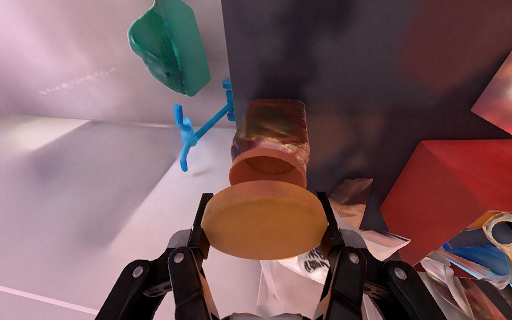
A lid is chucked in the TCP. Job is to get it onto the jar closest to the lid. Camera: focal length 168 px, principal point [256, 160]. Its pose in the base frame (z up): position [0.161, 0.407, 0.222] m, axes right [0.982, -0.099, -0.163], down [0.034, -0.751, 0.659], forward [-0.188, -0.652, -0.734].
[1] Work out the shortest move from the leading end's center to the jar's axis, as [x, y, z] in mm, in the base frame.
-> [-4.7, -17.7, 0.0]
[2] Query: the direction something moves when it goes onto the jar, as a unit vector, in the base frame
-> [0.00, 0.00, -1.00]
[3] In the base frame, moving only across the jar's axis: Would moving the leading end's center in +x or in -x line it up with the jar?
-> -x
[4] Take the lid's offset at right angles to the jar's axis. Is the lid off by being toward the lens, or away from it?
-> Toward the lens, 18.2 mm.
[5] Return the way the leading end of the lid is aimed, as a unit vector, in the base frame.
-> [-0.15, -0.02, -0.99]
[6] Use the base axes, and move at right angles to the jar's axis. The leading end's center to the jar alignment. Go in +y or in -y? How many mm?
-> -y, 17.7 mm
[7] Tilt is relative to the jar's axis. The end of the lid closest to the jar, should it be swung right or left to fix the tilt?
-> It should be swung right.
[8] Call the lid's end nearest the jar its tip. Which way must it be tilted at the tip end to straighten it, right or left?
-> right
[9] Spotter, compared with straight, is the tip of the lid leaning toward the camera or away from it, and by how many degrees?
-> Away from the camera, 2°
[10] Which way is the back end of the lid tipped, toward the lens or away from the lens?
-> Toward the lens
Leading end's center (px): [263, 220]
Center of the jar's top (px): [266, 184]
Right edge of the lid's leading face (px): [321, 222]
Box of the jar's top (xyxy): [228, 154, 306, 206]
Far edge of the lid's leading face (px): [259, 245]
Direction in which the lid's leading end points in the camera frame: [0.01, -0.64, 0.77]
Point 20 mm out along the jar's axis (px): [263, 202]
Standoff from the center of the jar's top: 46.5 mm
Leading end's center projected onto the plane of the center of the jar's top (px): [270, 171]
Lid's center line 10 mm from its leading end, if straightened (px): [261, 234]
